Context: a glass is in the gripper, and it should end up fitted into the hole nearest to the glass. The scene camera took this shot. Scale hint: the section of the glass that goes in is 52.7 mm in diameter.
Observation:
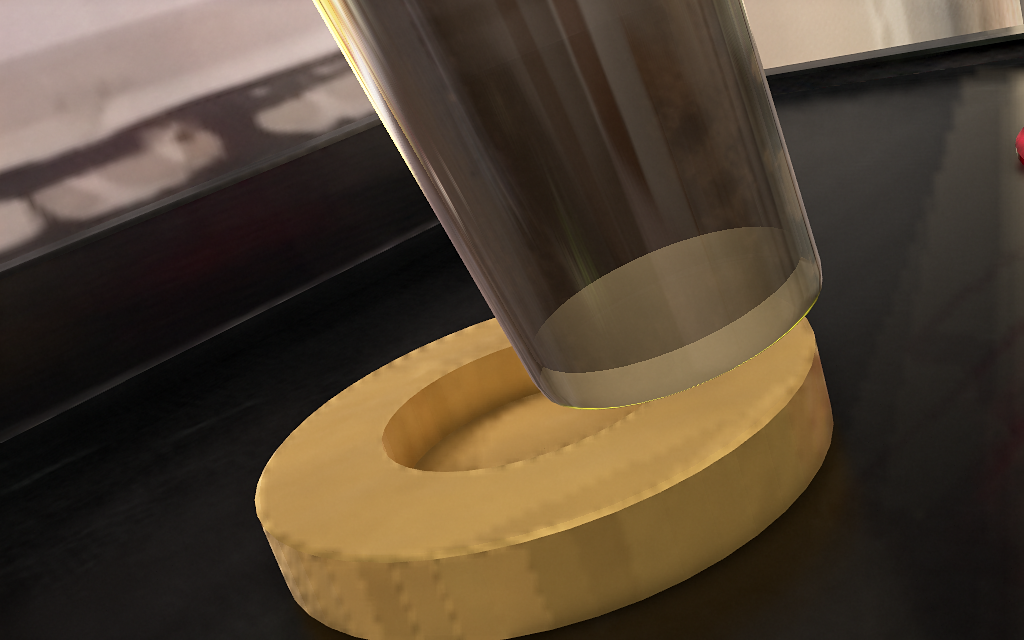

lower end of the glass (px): (677, 330)
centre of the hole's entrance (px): (526, 392)
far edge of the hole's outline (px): (521, 343)
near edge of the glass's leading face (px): (708, 388)
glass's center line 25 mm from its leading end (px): (620, 199)
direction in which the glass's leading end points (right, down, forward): [0.42, 0.85, 0.31]
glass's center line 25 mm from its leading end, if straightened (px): (639, 191)
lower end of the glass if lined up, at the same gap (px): (518, 368)
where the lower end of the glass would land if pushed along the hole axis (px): (684, 355)
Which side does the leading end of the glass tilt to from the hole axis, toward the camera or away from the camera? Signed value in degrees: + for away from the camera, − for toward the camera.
+1
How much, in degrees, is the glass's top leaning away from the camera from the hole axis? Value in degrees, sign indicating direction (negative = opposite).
-1
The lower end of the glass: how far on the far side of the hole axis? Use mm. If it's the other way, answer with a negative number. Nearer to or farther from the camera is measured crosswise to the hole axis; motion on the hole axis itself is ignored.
-5
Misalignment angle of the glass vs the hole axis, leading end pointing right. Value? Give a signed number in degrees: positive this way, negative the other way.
+8
